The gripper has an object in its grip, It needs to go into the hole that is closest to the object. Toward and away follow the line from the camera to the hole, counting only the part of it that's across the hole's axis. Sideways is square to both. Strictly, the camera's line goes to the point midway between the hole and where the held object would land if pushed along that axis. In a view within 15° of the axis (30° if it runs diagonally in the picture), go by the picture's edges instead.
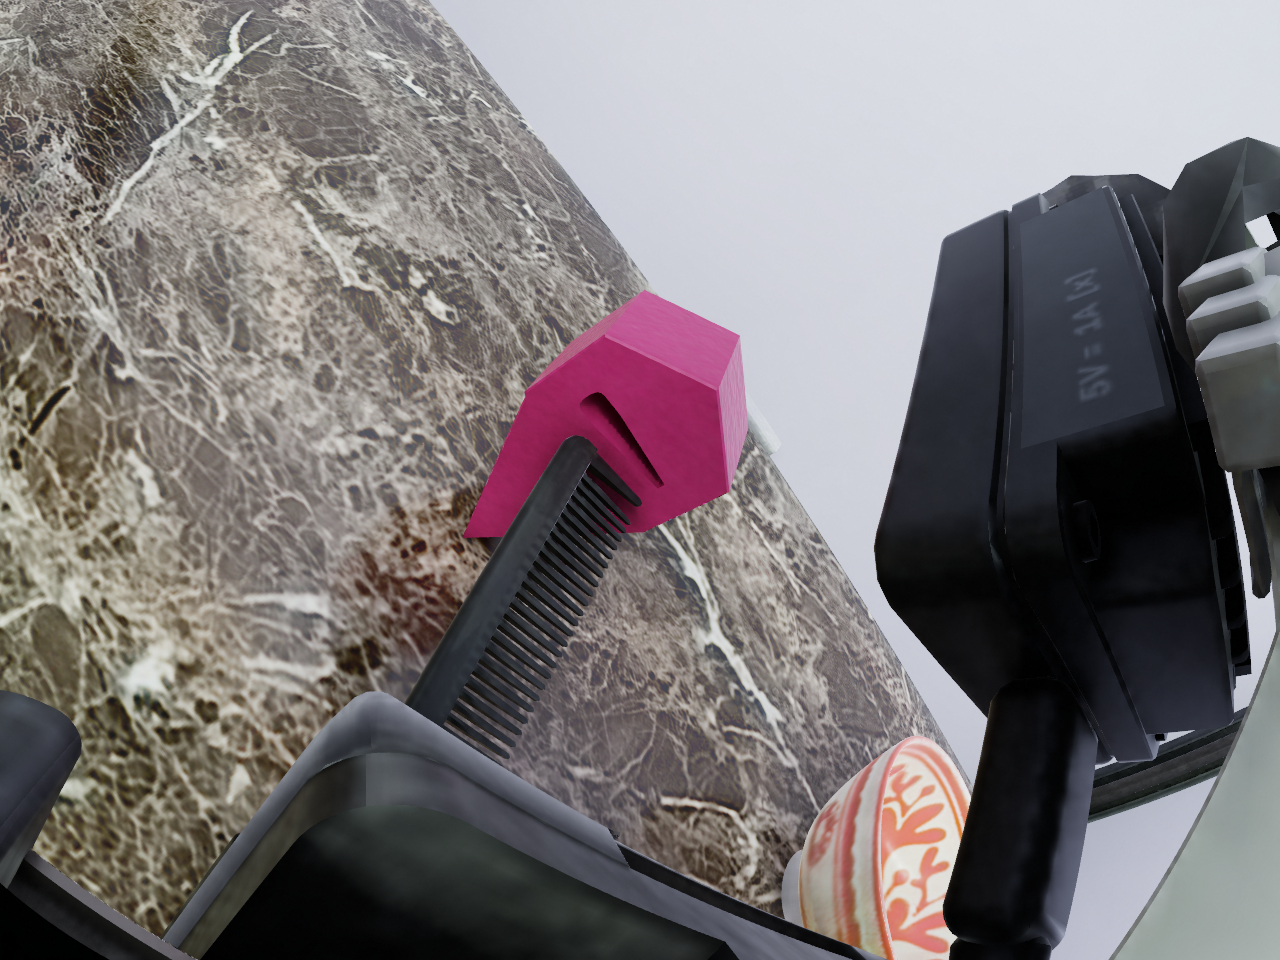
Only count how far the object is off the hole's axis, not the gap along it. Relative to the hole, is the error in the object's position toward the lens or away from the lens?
Away from the lens
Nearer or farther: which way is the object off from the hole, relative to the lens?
Farther
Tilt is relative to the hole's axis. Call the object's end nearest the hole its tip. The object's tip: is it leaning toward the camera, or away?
toward
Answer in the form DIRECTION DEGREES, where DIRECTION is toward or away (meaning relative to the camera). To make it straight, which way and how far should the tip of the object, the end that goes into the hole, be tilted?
away 13
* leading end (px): [608, 467]
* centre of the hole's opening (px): [625, 442]
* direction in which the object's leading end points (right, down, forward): [0.35, -0.71, 0.62]
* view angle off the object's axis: 52°
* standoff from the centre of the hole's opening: 6.3 mm
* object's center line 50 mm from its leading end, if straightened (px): [522, 616]
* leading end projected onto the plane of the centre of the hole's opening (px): [616, 453]
